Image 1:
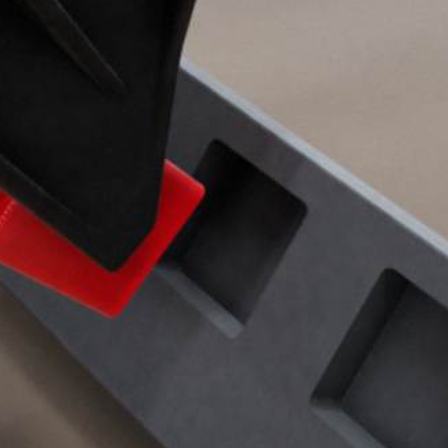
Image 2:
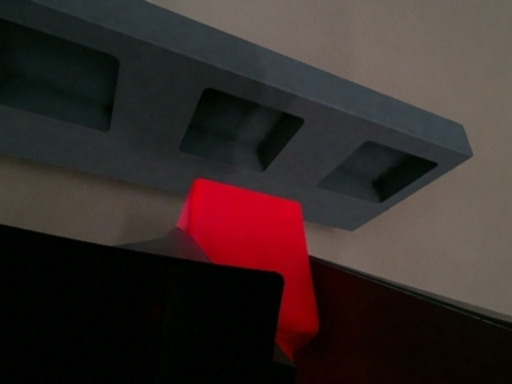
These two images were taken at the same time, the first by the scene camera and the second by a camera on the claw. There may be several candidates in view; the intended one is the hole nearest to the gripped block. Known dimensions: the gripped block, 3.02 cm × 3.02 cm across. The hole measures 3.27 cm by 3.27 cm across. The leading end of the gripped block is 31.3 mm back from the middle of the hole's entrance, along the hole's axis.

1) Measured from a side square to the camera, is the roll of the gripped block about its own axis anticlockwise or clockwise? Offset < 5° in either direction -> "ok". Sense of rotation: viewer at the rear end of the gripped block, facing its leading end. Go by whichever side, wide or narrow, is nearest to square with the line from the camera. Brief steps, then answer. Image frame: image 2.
Across its leading end, its midline runs from (180, 213) to (280, 234)
Square to the camera, that would run from (179, 224) to (284, 224)
So it's rolled about 19° clockwise
Final answer: Clockwise
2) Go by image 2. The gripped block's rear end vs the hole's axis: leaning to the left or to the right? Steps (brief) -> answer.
Leading end at (232, 224)
10 mm back along its center line: (232, 253)
If it were straight, that would be at (230, 257)
The difference has a component of 1.2 px to the right
At about 3.68 px/mm, that's 1.2 / 3.68 = 0.3 mm
Its rear end leans asin(0.3 / 10) = 2° that way, so its leading end points to the left
Final answer: Right
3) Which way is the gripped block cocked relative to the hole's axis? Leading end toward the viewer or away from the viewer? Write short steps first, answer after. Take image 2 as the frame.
Leading end at (232, 224)
10 mm back along its center line: (232, 253)
If it were straight, that would be at (230, 257)
The difference has a component of 3.0 px toward the viewer
At about 1.35 px/mm, that's 3.0 / 1.35 = 2.2 mm
Its rear end leans asin(2.2 / 10) = 13° that way, so its leading end points away from the viewer
Final answer: Away
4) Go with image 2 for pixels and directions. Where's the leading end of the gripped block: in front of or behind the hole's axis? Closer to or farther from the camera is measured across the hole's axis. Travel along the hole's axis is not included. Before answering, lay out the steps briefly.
Image 2: leading end at (232, 224), hole at (238, 136)
Image 1: leading end at (117, 220), hole at (224, 236)
Let g be the gap along the axis, d the offset away from image 2's camera, and s the offset to the right in image 2
s ≈ -0.3 mm
In image 2 it looks 25.2 mm out along the axis: 0.77 g + 0.64 d = 25.2
In image 1 it looks 1.8 mm across the axis (down is positive): 1.0 d + 0.01 s = 1.8
Solving: g = 31.2 mm, d = 1.8 mm
Final answer: Behind
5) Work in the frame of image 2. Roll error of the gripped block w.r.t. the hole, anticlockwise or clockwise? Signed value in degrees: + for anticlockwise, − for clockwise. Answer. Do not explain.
+2
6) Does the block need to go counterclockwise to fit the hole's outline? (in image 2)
No
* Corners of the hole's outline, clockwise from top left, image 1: (213, 135), (310, 207), (234, 342), (144, 262)
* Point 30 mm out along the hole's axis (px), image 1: (125, 212)
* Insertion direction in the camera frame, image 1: [0.56, 0.19, 0.80]
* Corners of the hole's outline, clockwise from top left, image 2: (205, 85), (307, 119), (262, 173), (177, 150)
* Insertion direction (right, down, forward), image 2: [0.02, -0.86, 0.52]
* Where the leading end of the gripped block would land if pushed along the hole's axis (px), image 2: (237, 139)
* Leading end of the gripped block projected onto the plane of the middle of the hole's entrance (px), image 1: (220, 243)
